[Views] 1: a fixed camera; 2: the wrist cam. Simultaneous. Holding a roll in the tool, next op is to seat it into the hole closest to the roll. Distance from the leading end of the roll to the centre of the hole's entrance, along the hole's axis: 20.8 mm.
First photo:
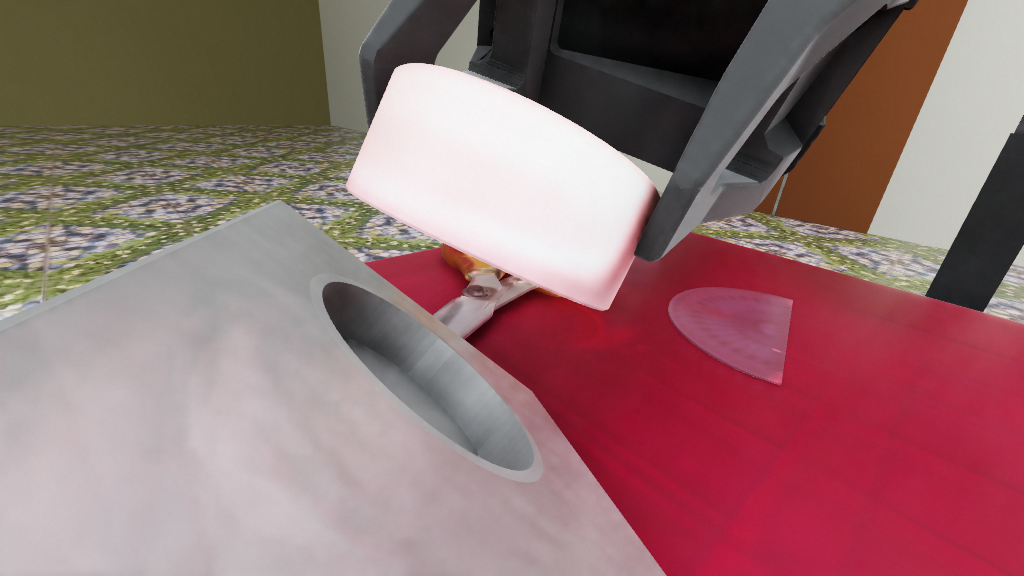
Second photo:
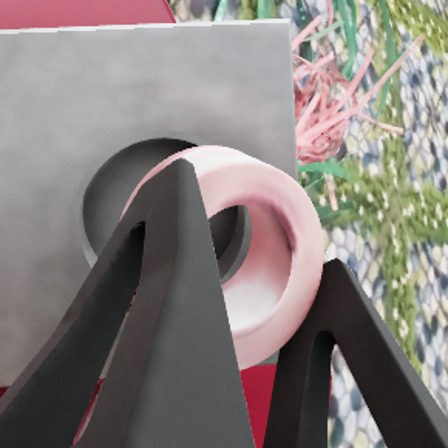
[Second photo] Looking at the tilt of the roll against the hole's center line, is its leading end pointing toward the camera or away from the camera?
toward
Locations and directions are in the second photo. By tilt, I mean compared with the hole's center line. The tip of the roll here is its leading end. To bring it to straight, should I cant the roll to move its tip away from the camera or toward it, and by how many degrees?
Tip away from the camera, 4.2°
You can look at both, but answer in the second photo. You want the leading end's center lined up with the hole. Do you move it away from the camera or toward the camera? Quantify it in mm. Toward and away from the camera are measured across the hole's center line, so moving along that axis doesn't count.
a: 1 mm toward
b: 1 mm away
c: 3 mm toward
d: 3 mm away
b
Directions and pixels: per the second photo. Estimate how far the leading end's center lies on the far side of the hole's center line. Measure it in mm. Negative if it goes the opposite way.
-1
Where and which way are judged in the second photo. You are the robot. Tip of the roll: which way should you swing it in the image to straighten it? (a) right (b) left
a
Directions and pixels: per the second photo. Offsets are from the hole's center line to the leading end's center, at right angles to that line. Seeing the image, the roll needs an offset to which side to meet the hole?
The left
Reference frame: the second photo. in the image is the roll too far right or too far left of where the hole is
too far right
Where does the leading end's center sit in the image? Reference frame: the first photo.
(481,250)
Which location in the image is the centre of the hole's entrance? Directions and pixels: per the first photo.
(435,368)
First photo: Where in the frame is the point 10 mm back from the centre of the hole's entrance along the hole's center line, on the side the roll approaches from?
(473,325)
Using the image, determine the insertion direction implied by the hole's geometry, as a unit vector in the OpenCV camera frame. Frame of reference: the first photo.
[-0.66, 0.75, -0.01]
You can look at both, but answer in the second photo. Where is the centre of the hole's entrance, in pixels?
(162,221)
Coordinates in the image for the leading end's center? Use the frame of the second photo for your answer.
(203,237)
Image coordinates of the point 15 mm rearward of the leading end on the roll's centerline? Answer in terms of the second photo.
(231,261)
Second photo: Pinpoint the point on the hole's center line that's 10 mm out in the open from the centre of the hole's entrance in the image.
(164,234)
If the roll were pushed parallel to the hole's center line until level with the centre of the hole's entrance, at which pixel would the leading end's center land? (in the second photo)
(194,210)
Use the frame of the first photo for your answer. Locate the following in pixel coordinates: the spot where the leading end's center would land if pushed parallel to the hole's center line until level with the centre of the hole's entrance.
(396,346)
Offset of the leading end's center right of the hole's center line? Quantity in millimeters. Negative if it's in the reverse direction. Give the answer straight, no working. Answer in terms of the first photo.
-7
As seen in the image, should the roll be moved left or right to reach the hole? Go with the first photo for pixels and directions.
Right
